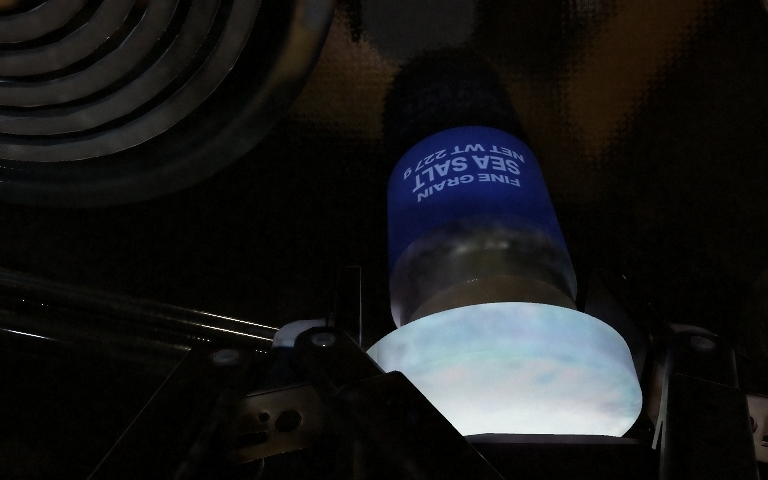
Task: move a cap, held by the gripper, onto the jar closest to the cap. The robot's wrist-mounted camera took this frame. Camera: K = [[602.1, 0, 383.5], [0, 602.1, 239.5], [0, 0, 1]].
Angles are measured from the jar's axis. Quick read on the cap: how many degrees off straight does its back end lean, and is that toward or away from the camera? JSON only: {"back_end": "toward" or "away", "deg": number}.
{"back_end": "away", "deg": 7}

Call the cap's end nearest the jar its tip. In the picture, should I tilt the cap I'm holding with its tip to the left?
Yes

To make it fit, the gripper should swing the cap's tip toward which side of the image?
Left

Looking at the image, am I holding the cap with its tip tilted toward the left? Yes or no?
No

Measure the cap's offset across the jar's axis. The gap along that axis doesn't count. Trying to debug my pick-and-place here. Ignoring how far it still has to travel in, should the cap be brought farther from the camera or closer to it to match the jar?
Farther

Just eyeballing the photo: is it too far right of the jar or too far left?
It's too far left.

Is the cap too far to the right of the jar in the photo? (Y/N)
N
